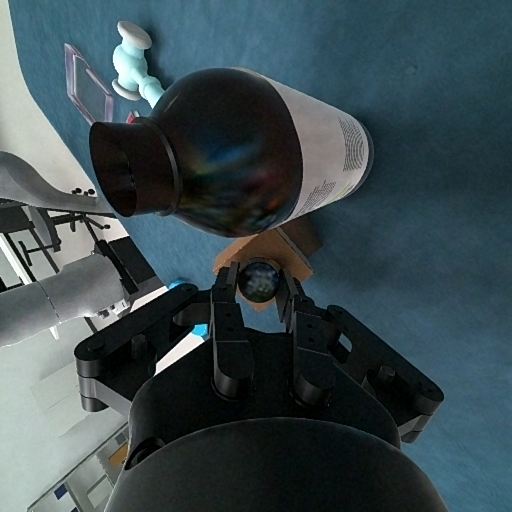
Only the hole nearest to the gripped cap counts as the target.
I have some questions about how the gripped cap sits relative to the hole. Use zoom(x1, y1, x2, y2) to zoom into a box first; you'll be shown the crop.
zoom(210, 220, 310, 320)
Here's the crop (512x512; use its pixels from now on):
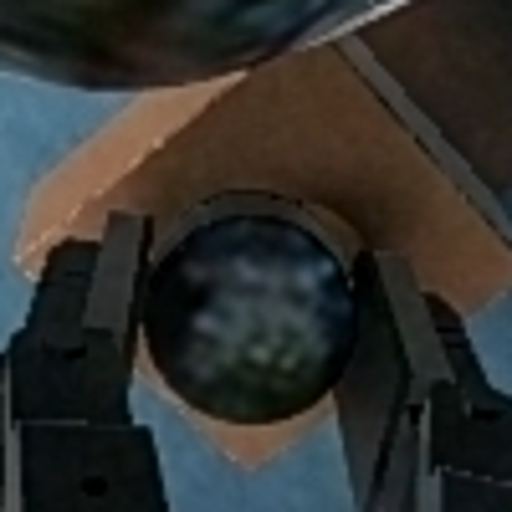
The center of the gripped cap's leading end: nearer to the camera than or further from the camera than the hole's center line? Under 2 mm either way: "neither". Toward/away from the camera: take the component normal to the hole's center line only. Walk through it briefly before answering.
Leading end at (246, 287), hole at (270, 296)
Gap along the axis ≈ 5.5 mm
Pushed straight in, it lands at (244, 268)
Its miss has a component of 31.0 px nearer to the camera
Scale that way ≈ 5.57 px/mm
Offset = 31.0 / 5.57 = 5.6 mm
Answer: nearer
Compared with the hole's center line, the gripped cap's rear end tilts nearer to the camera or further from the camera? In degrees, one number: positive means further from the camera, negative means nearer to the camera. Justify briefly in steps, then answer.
If it were straight, the gripped cap would be seen about 31° from end-on
It's seen about 16° from end-on
Its rear end leans 31 - 16 = 15° nearer to the camera, so its leading end points further from the camera
Answer: -15
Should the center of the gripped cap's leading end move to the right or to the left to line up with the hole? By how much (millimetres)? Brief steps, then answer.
Leading end at (246, 287), hole at (270, 296)
Gap along the axis ≈ 5.5 mm
Pushed straight in, it lands at (244, 268)
Its miss has a component of 23.1 px to the left
Scale that way ≈ 6.48 px/mm
Offset = 23.1 / 6.48 = 3.6 mm
Answer: right, 3.6 mm
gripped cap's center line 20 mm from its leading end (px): (251, 329)
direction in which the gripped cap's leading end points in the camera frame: [-0.03, -0.19, 0.98]
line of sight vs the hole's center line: 32°
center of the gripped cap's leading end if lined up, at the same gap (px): (273, 316)
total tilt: 15°
